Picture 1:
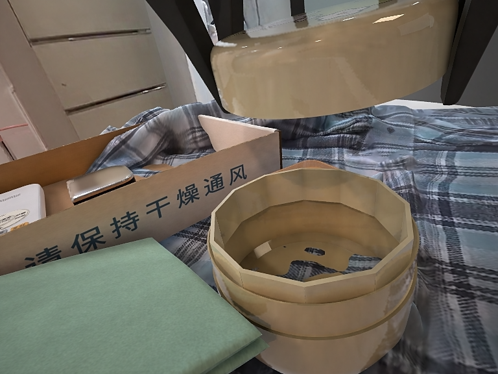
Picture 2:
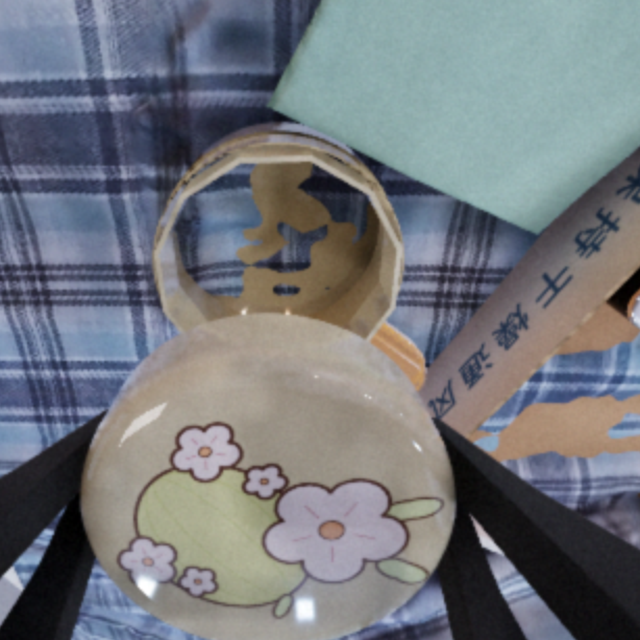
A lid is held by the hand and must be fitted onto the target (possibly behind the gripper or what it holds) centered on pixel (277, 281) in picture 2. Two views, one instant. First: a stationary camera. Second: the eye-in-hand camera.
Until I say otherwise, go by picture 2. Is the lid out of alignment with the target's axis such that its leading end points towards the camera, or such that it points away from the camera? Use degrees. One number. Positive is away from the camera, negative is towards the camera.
7

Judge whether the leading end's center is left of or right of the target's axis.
left

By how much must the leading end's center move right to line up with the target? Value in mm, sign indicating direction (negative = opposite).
1.5

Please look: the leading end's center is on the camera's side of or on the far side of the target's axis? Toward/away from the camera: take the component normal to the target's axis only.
far side
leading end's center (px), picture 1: (320,77)
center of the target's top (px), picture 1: (302,208)
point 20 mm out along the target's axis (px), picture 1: (298,156)
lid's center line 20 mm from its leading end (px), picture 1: (316,12)
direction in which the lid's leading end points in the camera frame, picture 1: [0.22, 0.81, 0.55]
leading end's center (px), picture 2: (268,463)
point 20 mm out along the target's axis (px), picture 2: (277,318)
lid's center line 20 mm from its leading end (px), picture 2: (266,537)
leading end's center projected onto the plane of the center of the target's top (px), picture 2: (271,361)
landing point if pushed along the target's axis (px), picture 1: (324,174)
